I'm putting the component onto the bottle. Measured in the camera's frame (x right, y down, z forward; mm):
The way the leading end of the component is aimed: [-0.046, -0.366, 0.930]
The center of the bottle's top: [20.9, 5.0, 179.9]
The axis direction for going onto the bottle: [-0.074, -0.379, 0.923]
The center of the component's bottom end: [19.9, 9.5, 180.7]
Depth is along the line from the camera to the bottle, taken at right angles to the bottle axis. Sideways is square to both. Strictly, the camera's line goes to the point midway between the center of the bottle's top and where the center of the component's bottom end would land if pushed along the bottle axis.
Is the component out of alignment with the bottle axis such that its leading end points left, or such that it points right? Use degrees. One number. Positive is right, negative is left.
+1

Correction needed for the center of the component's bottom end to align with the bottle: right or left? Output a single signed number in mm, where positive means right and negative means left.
+3

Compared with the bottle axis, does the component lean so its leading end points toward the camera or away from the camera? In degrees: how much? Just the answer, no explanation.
Away, 1 deg

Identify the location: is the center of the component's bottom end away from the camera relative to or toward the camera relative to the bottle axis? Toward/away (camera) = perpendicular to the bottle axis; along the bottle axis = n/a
Away
